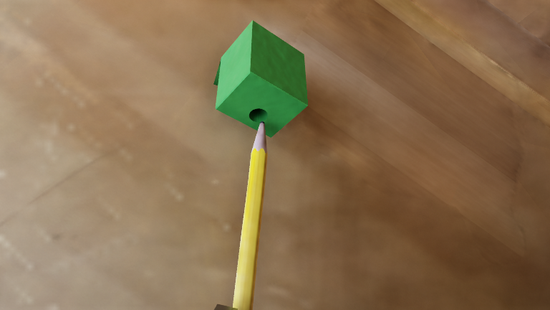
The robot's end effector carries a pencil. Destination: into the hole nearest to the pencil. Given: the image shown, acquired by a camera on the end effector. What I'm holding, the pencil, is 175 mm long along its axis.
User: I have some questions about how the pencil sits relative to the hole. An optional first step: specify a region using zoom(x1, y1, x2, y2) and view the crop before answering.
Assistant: zoom(210, 80, 310, 180)
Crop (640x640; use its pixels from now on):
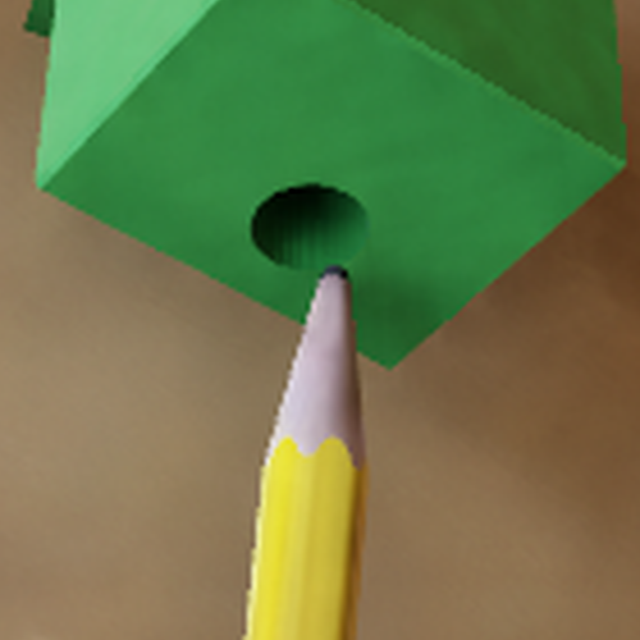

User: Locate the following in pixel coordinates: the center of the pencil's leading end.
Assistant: x=336, y=267

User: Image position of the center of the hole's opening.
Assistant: x=310, y=228

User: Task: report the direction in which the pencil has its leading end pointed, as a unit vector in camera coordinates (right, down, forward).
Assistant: [0.08, -0.86, 0.50]

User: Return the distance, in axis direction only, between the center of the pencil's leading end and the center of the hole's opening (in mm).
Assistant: 1.7

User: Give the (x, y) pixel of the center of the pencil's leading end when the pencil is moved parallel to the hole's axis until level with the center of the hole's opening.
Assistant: x=337, y=249

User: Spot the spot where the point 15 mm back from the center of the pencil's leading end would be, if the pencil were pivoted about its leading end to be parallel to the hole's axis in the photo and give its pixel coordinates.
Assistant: x=333, y=430

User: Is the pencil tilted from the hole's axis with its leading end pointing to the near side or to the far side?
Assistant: near side

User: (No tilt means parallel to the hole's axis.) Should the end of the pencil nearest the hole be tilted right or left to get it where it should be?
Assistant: left

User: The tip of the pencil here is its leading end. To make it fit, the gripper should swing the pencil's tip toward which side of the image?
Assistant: Left

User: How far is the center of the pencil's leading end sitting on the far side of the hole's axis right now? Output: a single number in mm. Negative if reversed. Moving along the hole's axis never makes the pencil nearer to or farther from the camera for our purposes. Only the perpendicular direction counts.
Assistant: +2.0
